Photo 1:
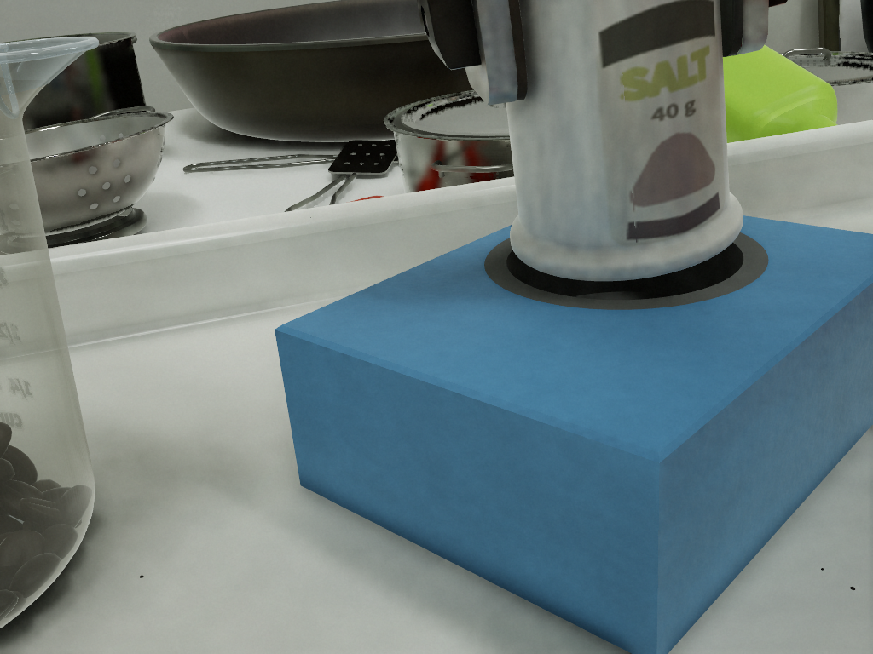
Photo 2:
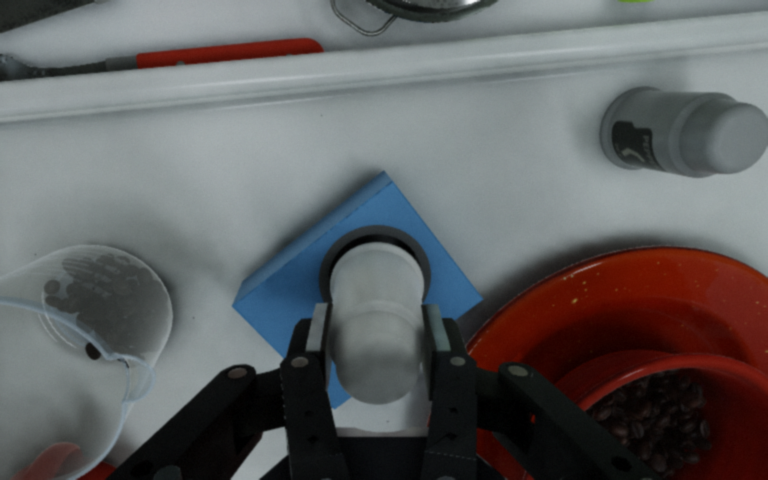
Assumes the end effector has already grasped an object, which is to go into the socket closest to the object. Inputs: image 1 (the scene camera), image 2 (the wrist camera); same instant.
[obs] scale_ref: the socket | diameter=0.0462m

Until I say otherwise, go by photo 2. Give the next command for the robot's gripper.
Tilt the object's tail end 6.6° to the right and 2.3° toward the viewer, pivoting on its leading end. Shift the object 0.7 mm toward the viewer. Then push it straight in.
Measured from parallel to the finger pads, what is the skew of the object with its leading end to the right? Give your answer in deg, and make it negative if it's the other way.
0.6
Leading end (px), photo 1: [623, 232]
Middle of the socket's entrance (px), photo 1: [622, 256]
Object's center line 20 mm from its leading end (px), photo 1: [615, 134]
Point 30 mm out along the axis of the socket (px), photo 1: [621, 105]
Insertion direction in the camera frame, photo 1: [0.08, 0.91, 0.40]
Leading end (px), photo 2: [377, 284]
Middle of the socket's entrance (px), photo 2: [375, 279]
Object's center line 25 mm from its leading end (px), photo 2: [377, 310]
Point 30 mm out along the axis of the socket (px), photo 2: [382, 304]
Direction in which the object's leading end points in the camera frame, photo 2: [-0.02, -0.35, 0.94]
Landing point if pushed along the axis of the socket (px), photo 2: [375, 280]
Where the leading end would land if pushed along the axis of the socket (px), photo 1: [624, 257]
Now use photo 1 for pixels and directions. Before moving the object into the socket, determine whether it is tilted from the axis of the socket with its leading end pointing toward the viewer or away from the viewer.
Away
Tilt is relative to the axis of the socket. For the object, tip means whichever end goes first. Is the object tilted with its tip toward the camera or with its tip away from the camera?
It's tilted 5.7° with its tip away from the camera.
